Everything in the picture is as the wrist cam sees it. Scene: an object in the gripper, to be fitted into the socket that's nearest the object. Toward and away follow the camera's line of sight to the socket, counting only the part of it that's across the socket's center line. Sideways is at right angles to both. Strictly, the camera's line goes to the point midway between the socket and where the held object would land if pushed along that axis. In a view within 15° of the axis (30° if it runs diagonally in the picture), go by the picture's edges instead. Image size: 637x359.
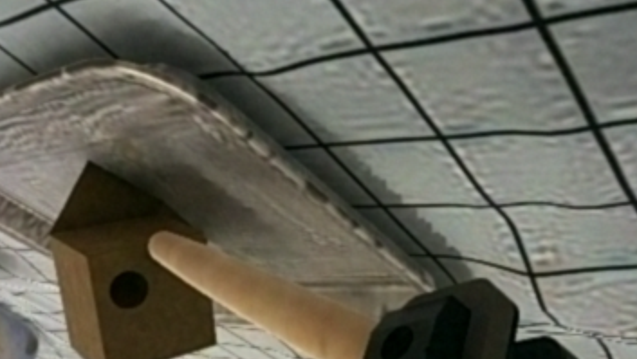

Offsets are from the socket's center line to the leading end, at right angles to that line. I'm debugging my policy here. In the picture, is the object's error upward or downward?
Upward

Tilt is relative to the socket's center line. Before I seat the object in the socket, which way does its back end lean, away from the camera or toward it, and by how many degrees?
Toward the camera, by 9 degrees.

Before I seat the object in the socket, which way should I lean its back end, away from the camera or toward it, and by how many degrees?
Away from the camera, by 9 degrees.

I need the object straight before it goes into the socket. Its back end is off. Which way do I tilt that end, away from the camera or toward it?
Away from the camera.
